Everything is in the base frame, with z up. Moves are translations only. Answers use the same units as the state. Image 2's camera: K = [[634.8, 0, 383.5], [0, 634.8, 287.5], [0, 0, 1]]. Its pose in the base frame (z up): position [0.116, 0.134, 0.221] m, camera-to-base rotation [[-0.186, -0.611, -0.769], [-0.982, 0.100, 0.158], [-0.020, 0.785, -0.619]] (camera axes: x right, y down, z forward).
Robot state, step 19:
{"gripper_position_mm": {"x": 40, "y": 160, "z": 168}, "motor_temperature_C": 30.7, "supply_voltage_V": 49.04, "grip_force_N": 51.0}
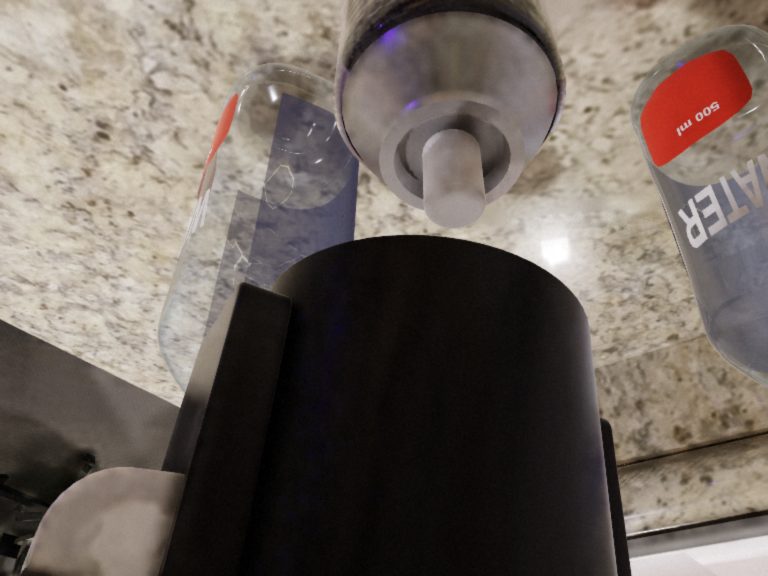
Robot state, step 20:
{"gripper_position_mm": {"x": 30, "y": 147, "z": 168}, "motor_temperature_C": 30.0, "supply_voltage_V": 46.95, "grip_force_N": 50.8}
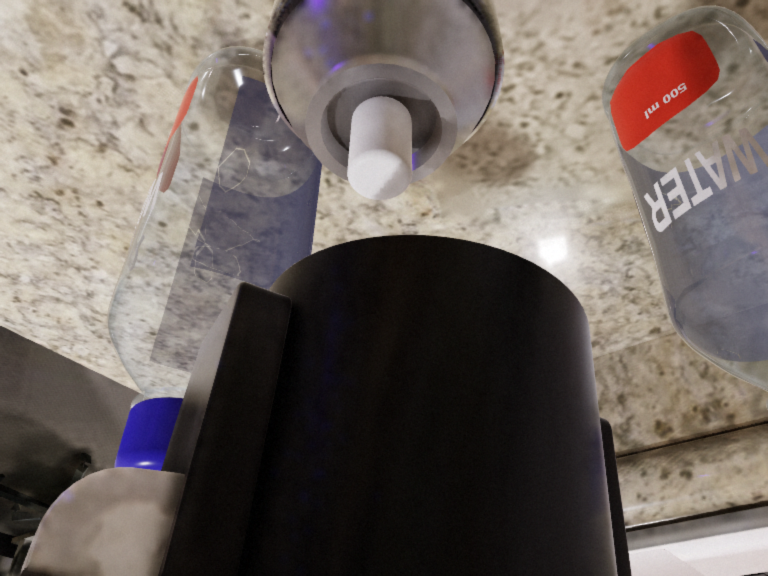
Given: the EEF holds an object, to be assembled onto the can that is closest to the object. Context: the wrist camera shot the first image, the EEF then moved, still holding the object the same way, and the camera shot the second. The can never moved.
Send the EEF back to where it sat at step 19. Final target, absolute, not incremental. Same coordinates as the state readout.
{"x": 40, "y": 160, "z": 168}
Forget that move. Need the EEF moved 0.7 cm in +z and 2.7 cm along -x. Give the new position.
{"x": 3, "y": 147, "z": 175}
